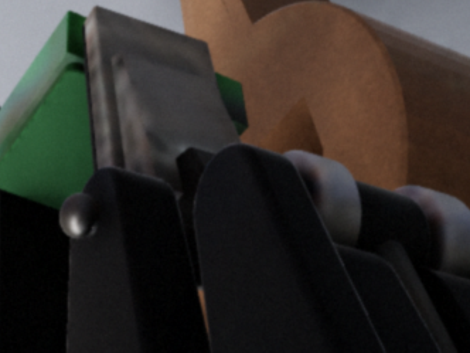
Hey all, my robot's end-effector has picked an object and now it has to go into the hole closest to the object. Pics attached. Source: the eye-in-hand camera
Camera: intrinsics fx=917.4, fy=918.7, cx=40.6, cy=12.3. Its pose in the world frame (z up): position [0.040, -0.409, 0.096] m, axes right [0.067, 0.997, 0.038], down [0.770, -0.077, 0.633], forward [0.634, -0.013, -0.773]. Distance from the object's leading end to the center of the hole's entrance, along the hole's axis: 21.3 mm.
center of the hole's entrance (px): (257, 187)
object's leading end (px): (191, 167)
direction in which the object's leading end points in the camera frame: [0.89, 0.37, 0.26]
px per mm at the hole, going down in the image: 5.4
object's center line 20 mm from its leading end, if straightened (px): (85, 134)
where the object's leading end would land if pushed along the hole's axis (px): (295, 200)
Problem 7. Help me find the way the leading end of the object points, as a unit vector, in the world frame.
[0.51, 0.86, 0.07]
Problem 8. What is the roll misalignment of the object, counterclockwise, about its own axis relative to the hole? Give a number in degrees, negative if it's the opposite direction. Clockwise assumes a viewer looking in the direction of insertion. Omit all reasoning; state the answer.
-2
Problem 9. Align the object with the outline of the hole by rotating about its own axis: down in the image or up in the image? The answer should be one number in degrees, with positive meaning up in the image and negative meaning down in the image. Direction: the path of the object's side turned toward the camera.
2
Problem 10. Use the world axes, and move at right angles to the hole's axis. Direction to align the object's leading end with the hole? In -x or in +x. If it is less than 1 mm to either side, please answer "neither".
+x
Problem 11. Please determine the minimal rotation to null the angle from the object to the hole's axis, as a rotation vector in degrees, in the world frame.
[-4, 2, 1]
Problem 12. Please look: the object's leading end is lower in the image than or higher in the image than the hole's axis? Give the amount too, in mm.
0.0 mm
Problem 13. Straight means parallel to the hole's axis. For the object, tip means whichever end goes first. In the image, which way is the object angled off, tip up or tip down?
Tip down
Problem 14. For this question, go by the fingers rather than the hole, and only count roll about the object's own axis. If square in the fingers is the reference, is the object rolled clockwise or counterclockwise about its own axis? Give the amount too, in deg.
0°
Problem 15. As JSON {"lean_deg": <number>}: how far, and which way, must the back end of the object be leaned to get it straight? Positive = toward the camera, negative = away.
{"lean_deg": 2}
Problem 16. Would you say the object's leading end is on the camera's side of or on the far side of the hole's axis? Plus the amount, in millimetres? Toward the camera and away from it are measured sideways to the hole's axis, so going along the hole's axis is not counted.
12.2 mm to the camera's side
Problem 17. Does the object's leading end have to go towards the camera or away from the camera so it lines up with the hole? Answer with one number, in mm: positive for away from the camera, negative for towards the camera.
12.2
